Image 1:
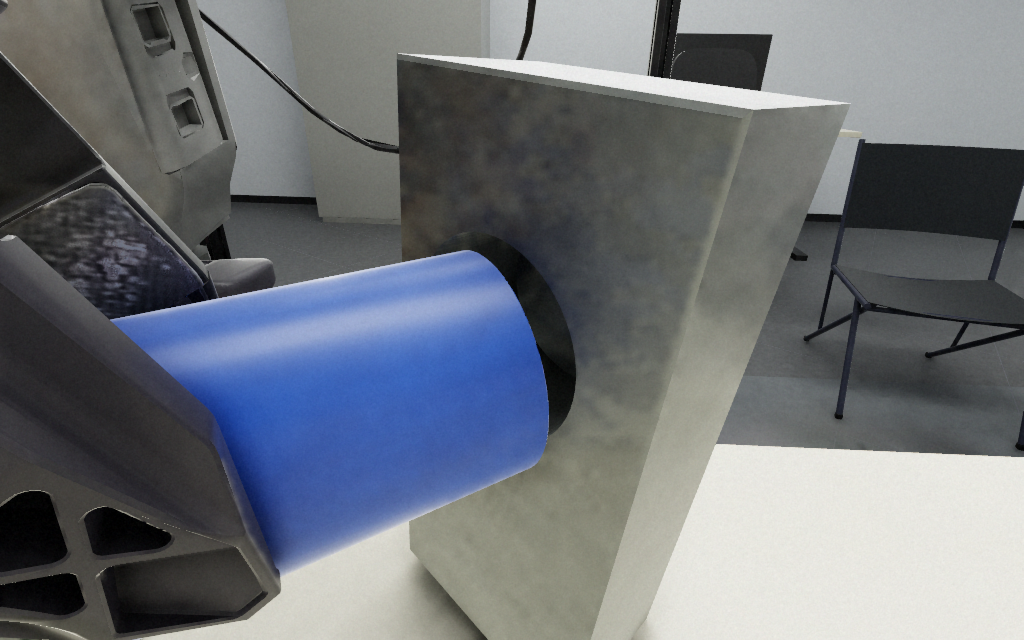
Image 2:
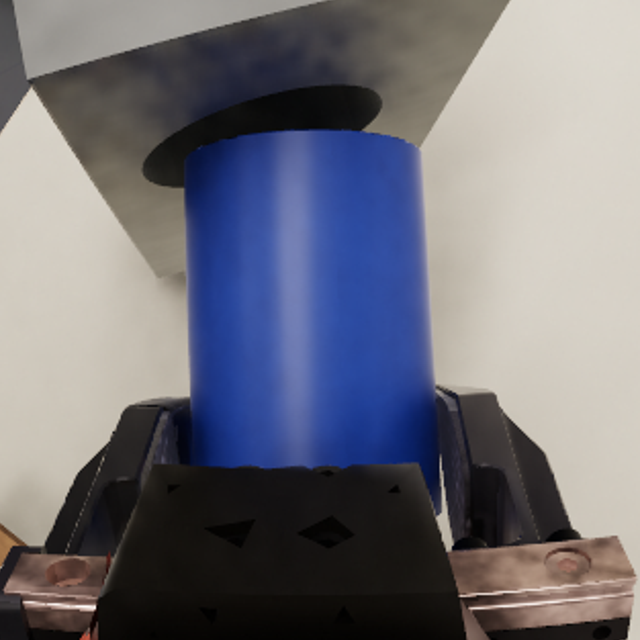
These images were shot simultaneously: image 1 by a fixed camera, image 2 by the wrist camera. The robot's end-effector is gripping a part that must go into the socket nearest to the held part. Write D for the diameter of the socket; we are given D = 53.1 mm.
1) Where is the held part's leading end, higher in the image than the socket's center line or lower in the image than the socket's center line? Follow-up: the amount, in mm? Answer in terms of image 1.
Lower, 4.0 mm
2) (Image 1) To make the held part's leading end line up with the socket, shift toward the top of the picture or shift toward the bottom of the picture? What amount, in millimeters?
Up, 4.0 mm
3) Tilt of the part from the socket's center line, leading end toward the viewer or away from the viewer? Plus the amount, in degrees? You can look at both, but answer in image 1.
Toward, 14°
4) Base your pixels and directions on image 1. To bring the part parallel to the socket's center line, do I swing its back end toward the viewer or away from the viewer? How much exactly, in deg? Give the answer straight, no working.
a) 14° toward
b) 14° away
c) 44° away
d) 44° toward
a
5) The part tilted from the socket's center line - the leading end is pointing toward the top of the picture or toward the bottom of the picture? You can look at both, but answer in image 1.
Down
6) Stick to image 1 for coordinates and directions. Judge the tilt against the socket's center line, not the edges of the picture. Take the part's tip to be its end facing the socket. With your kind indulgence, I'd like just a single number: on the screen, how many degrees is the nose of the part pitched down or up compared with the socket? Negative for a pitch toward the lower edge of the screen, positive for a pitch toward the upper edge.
-7°
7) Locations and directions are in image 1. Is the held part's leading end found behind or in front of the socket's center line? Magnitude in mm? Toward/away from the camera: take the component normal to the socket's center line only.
In front, 5.6 mm
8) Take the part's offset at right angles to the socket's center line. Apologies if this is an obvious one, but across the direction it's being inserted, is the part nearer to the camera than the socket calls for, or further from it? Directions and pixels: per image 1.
nearer
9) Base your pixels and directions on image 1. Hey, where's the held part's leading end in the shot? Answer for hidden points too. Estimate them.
x=487, y=360
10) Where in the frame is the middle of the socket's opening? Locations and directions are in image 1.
x=489, y=340
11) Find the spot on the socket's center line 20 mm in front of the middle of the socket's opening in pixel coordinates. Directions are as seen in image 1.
x=421, y=371
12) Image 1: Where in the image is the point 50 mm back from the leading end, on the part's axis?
x=241, y=437
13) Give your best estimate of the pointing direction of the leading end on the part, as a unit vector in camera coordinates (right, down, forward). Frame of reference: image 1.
[0.87, -0.24, 0.44]
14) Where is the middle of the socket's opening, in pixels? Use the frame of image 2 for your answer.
x=263, y=140
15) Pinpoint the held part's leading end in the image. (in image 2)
x=303, y=160
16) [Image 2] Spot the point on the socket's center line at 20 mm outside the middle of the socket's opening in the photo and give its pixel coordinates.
x=290, y=229
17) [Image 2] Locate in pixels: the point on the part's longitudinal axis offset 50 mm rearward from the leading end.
x=313, y=400
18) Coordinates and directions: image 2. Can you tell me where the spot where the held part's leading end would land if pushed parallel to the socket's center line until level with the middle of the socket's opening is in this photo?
x=294, y=131
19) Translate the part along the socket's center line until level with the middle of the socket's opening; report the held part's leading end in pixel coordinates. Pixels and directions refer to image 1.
x=508, y=350
